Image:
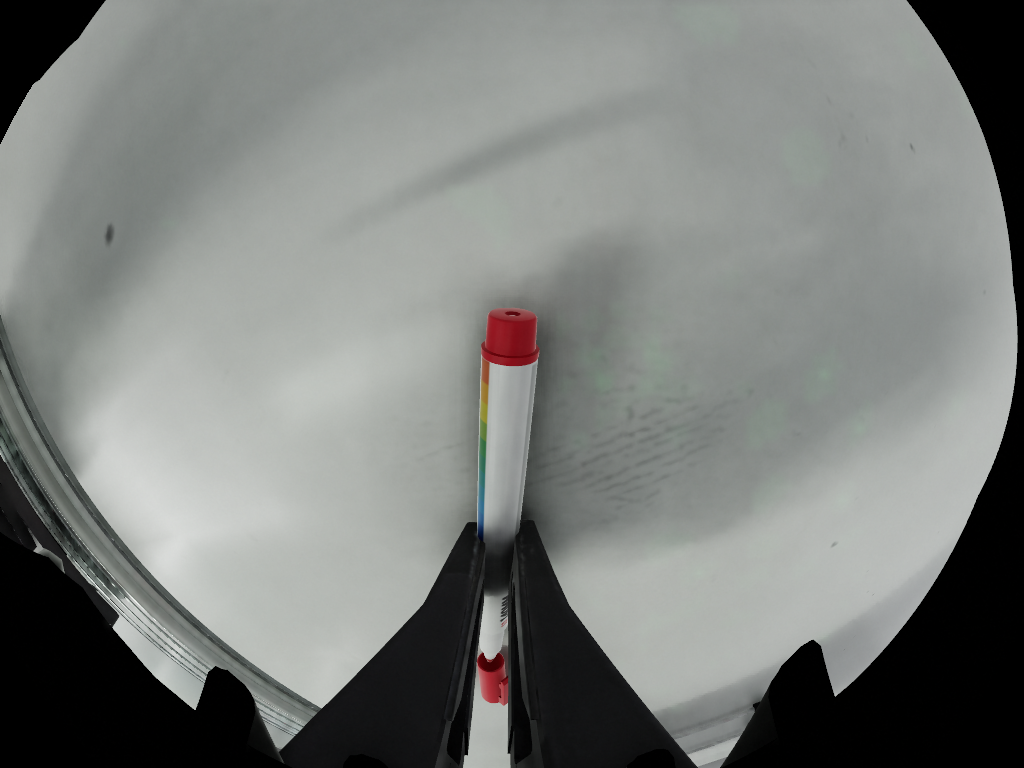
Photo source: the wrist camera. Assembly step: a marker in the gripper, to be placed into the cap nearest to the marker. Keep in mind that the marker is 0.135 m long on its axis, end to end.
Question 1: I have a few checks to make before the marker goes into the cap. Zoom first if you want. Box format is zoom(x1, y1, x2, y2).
zoom(450, 600, 550, 700)
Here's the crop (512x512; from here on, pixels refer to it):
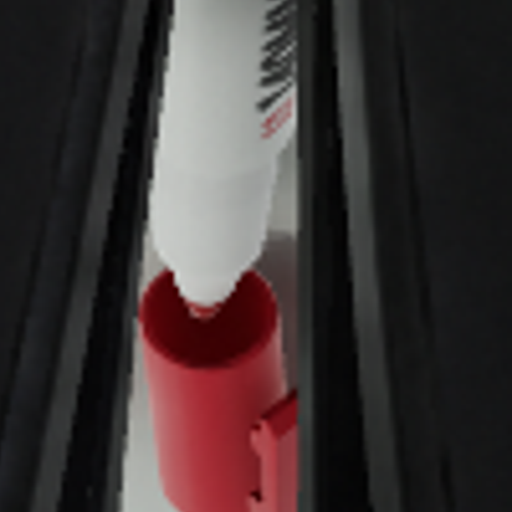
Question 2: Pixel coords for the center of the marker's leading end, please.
(203, 311)
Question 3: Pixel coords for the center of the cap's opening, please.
(208, 312)
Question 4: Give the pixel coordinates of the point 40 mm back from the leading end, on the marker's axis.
(217, 77)
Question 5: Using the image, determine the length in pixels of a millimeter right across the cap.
12.9
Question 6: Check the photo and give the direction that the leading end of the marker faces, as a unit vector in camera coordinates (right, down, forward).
[-0.06, 0.89, 0.45]
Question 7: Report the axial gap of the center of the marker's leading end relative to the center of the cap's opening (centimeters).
0.1 cm
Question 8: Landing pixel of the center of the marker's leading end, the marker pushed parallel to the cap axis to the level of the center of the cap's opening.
(204, 316)
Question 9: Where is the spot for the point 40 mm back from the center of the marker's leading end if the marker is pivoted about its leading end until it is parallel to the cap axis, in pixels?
(176, 57)
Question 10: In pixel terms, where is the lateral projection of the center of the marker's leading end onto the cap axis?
(207, 307)
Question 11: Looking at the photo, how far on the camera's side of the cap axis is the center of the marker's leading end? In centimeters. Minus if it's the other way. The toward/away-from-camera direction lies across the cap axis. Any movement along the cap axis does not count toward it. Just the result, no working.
0.0
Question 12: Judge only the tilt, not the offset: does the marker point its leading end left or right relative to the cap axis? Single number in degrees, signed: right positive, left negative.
-3
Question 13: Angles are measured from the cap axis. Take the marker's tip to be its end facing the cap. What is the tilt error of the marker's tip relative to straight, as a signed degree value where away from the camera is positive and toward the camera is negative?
+2°
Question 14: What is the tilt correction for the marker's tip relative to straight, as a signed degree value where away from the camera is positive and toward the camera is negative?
-2°
